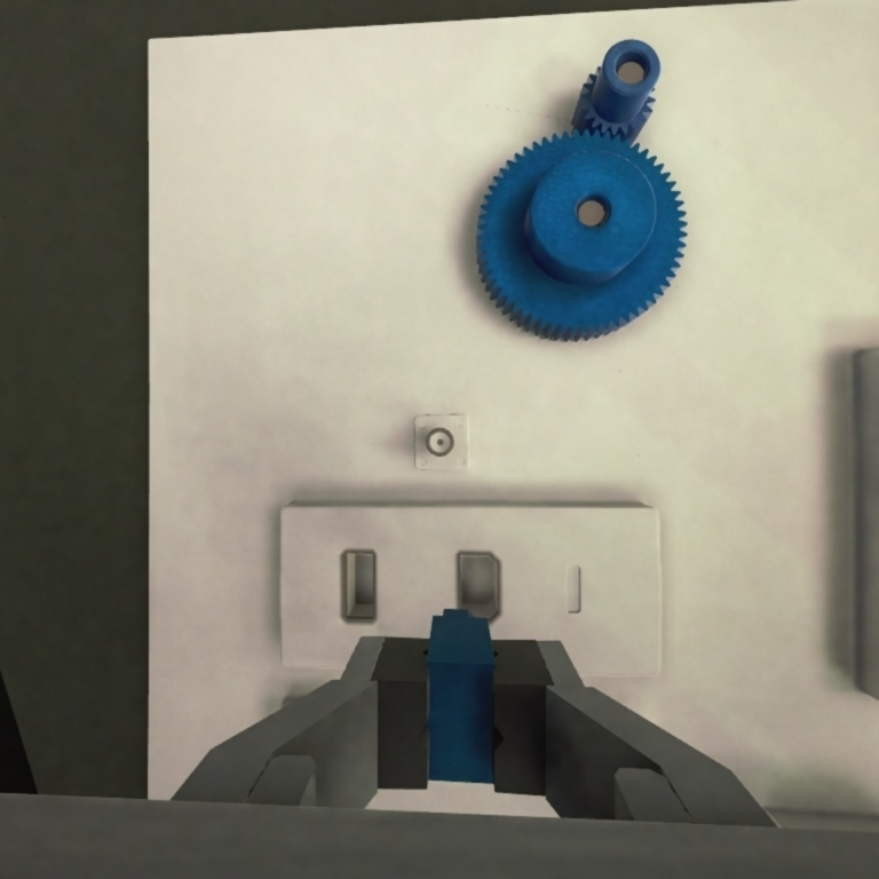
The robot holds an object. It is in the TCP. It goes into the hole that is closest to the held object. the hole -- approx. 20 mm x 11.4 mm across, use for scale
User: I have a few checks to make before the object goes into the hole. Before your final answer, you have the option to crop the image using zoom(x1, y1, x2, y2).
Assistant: zoom(300, 540, 590, 830)
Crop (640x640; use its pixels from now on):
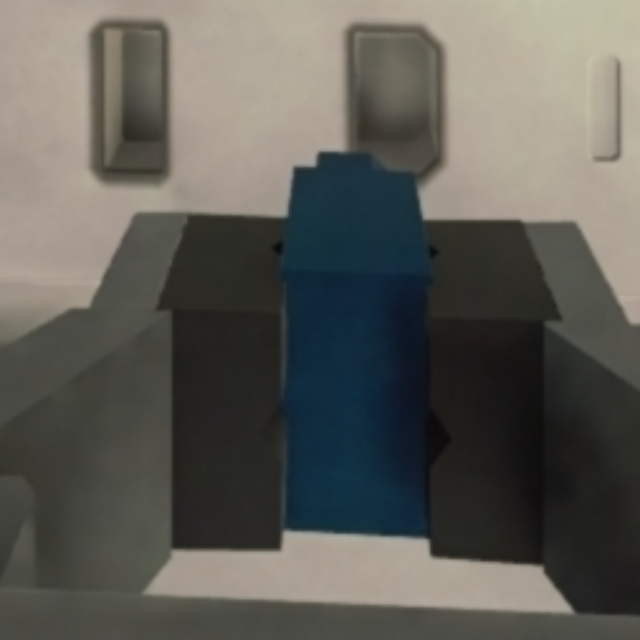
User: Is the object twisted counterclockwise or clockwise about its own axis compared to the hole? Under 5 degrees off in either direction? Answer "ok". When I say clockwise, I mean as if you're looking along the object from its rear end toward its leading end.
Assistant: ok
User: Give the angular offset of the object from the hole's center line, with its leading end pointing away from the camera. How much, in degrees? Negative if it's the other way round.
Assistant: -1
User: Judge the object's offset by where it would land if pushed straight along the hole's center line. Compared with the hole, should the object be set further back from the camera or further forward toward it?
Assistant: Further forward
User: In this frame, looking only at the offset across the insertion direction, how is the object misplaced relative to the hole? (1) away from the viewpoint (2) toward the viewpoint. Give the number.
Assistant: 1
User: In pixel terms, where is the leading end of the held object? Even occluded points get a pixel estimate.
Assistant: (353, 228)
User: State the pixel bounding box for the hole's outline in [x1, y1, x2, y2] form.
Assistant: [354, 33, 438, 177]
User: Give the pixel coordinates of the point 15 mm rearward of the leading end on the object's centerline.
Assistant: (355, 317)
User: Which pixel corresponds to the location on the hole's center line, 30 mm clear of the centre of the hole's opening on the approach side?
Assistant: (411, 213)
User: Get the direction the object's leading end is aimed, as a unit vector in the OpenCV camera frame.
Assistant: [0.04, -0.02, 1.00]
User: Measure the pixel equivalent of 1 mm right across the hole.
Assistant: 7.2
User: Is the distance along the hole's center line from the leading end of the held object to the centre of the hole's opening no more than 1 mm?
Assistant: no
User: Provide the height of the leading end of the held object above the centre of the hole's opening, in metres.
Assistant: 0.026
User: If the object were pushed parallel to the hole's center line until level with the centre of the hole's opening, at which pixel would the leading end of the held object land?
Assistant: (352, 129)
